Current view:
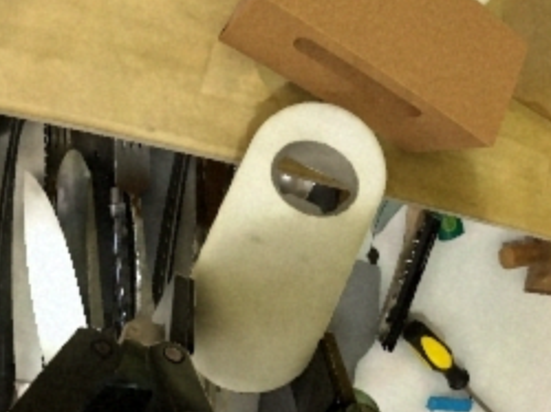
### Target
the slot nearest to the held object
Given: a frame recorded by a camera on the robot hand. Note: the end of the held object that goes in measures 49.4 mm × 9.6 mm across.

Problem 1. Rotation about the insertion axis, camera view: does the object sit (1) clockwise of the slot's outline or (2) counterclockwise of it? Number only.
2
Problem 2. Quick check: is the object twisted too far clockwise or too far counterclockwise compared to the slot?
counterclockwise
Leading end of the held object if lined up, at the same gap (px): [345, 108]
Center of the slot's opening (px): [359, 79]
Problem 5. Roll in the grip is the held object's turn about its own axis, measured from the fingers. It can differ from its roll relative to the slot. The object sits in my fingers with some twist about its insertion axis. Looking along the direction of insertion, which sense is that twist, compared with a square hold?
Counterclockwise
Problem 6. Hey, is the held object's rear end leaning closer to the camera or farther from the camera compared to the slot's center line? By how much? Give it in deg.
0 degrees
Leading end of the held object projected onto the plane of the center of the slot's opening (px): [358, 81]
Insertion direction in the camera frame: [0.40, -0.91, 0.10]
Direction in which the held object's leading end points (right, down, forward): [0.40, -0.91, 0.11]
